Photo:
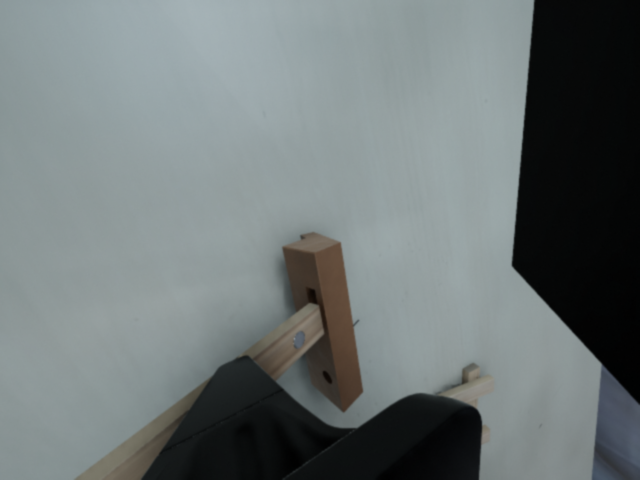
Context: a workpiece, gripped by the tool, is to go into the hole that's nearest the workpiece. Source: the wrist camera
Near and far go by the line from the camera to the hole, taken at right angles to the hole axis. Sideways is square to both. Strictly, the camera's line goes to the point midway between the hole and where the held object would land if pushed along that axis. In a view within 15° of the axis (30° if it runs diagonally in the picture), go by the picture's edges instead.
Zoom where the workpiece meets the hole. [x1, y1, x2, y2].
[230, 260, 370, 400]
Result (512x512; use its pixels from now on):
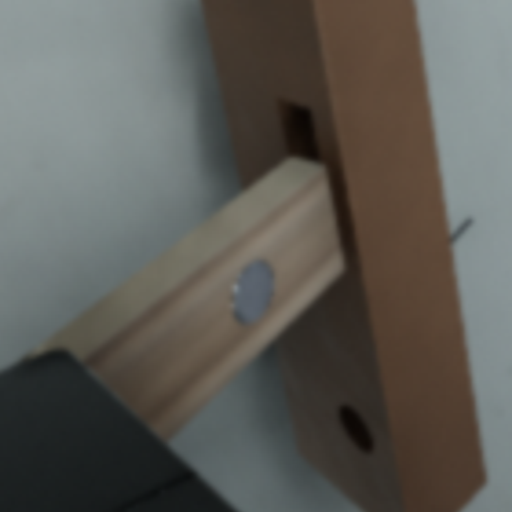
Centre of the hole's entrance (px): (303, 159)
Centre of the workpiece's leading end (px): (318, 212)
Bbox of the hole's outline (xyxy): [276, 96, 331, 224]
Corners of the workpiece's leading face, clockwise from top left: (291, 155), (326, 164), (346, 269), (311, 257)
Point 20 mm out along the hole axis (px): (193, 225)
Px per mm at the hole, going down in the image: 6.7
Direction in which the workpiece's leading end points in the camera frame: [0.61, -0.28, 0.74]
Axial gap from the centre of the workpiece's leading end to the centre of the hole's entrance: 1.5 mm
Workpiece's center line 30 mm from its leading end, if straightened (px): (142, 326)
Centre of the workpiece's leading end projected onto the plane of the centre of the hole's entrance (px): (326, 207)

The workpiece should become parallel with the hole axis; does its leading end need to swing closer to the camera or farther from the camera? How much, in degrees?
Closer, 9°

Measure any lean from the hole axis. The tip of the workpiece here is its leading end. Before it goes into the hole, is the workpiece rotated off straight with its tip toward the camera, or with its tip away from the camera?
It's rotated with its tip away from the camera.

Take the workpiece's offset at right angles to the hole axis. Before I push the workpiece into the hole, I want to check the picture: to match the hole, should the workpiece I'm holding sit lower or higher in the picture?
higher

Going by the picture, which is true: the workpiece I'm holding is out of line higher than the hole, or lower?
lower

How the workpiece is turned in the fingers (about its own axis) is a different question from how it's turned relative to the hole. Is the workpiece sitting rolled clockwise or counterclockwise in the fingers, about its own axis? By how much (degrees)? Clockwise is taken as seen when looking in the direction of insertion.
Counterclockwise, 3°

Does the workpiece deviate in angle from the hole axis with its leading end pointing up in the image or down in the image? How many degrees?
Up, 6°
